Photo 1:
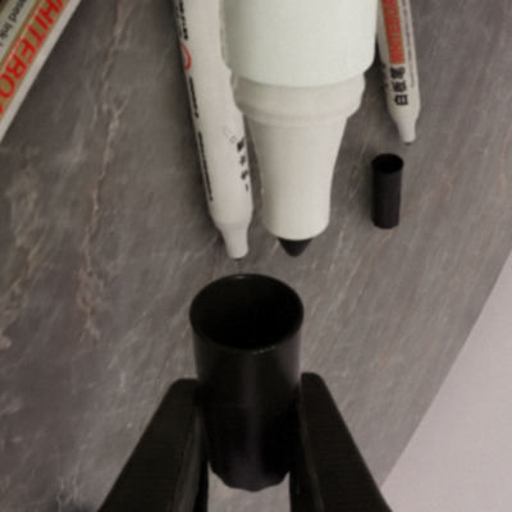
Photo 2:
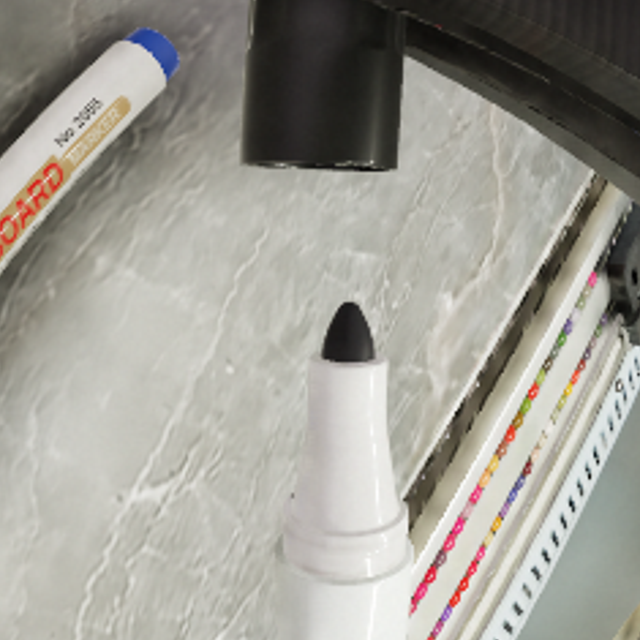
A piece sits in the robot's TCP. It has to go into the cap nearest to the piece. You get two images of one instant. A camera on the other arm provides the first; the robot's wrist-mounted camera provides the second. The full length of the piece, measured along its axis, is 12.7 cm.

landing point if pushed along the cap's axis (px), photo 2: [357, 166]

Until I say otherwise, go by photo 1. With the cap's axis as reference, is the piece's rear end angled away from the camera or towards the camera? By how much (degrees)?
towards, 2°

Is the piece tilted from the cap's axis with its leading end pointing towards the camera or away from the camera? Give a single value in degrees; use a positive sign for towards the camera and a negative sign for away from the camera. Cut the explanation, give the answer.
-2
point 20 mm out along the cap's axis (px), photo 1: [241, 174]

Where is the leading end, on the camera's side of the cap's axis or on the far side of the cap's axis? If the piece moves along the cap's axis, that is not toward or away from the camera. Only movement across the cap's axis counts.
camera's side

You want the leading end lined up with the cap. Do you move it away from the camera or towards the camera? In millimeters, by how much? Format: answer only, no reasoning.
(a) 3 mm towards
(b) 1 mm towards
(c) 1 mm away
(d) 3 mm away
d
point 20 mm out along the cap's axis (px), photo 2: [309, 378]
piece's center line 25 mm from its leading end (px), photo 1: [297, 40]
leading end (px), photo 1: [294, 254]
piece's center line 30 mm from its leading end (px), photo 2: [343, 598]
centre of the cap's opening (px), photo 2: [318, 167]
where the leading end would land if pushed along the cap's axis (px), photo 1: [293, 327]
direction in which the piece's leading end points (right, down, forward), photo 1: [0.03, 0.89, 0.46]
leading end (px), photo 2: [349, 301]
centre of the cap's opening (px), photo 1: [246, 310]

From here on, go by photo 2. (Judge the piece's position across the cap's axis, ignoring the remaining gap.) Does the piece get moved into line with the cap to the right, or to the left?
left
